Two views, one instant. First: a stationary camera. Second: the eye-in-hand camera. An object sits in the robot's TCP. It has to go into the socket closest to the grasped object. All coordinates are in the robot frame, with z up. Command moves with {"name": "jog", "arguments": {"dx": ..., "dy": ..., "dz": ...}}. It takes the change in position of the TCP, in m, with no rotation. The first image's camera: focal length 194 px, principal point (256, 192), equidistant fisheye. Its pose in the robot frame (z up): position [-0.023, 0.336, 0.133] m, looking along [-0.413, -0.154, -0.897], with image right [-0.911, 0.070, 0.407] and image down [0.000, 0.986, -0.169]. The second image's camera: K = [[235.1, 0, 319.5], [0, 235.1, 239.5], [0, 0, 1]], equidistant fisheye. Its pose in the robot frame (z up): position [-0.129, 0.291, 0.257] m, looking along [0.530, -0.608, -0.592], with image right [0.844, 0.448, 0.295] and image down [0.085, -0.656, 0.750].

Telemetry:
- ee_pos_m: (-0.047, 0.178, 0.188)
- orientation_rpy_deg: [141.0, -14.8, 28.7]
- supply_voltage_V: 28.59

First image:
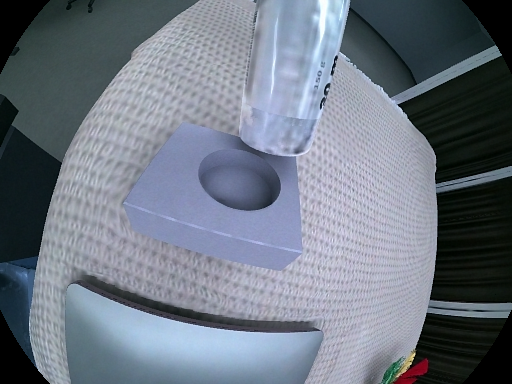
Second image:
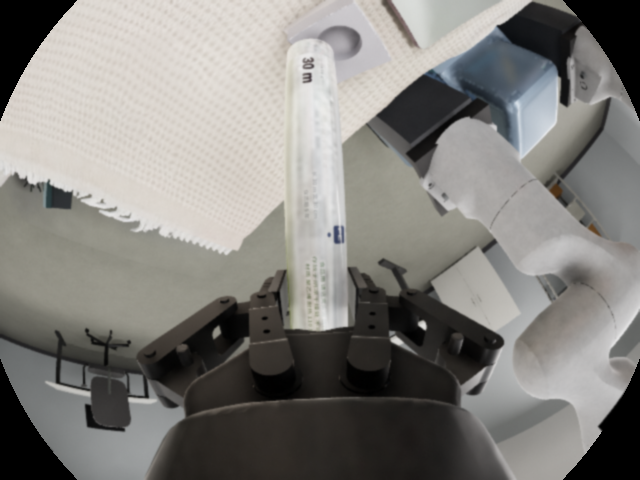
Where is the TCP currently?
(-0.047, 0.178, 0.188)
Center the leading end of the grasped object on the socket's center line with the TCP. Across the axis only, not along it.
{"name": "jog", "arguments": {"dx": 0.019, "dy": 0.014, "dz": 0.007}}
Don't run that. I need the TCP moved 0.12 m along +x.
{"name": "jog", "arguments": {"dx": 0.120, "dy": 0.000, "dz": 0.000}}
